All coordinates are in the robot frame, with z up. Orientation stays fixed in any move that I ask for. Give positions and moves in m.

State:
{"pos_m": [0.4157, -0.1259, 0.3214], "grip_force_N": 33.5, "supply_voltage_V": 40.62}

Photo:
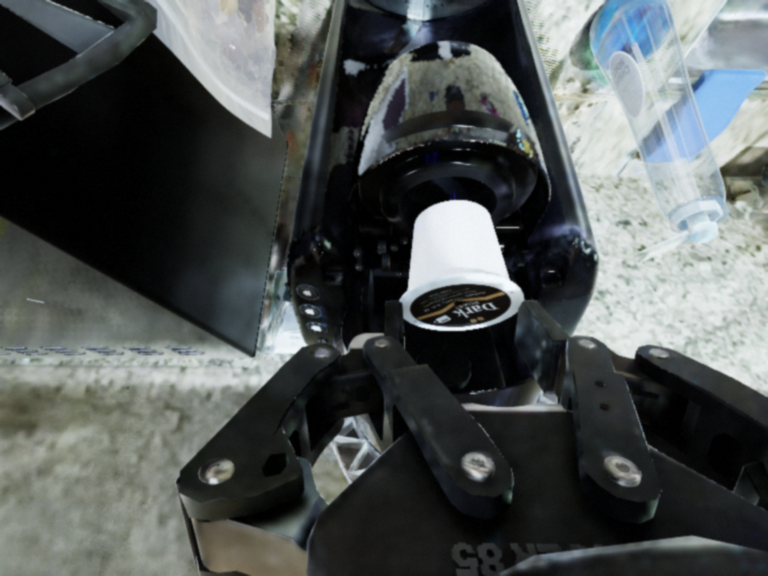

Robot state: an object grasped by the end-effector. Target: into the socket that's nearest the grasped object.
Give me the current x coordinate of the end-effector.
0.4157 m
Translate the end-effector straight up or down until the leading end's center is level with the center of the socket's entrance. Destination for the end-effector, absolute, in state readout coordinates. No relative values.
[0.4157, -0.1259, 0.3116]
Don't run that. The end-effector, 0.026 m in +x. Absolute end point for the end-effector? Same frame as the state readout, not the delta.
[0.4417, -0.1259, 0.3214]
